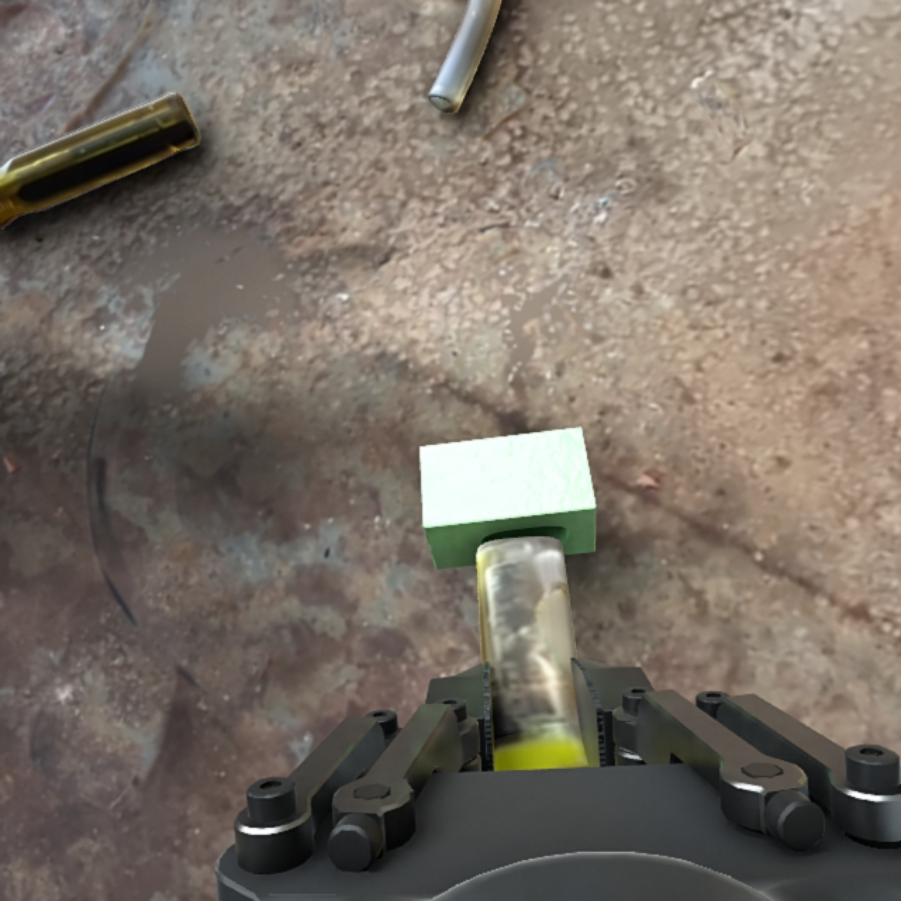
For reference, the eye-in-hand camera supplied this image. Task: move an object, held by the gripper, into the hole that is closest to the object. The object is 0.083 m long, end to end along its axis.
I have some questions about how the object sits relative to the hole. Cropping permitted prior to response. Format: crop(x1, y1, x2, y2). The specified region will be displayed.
crop(340, 440, 700, 800)
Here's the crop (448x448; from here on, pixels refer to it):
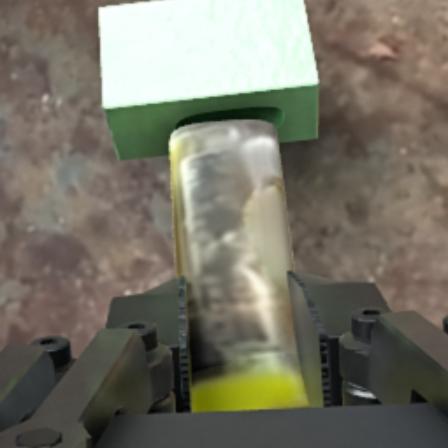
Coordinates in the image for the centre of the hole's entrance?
(229, 124)
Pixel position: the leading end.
(221, 133)
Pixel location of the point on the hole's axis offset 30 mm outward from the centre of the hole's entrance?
(244, 244)
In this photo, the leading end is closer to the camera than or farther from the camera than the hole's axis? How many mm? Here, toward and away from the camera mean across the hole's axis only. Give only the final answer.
closer, 0.7 mm
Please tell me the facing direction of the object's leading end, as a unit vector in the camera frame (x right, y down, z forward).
[-0.03, -0.72, 0.69]
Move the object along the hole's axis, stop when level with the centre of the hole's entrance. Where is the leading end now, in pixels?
(220, 124)
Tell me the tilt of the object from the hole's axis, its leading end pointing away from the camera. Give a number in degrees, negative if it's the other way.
7
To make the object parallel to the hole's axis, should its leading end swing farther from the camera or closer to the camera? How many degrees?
closer, 7°
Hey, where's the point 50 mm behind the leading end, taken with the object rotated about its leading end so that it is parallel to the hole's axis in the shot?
(246, 348)
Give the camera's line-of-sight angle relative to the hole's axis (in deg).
59°
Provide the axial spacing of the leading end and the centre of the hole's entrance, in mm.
2.6 mm
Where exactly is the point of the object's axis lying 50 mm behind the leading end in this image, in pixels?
(243, 335)
